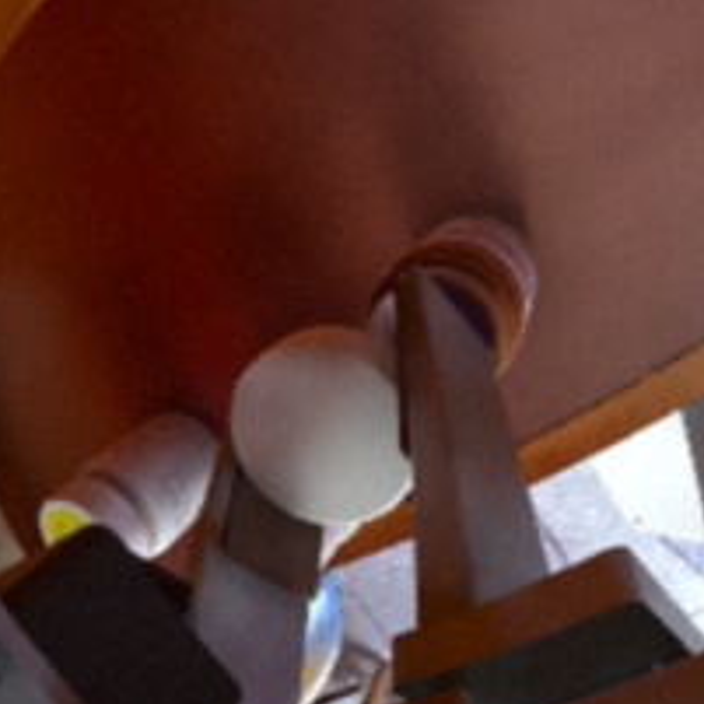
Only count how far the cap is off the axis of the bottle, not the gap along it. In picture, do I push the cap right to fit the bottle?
Yes

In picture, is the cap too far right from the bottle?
No

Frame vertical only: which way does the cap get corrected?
Toward the top

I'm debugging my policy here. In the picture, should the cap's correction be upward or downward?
Upward
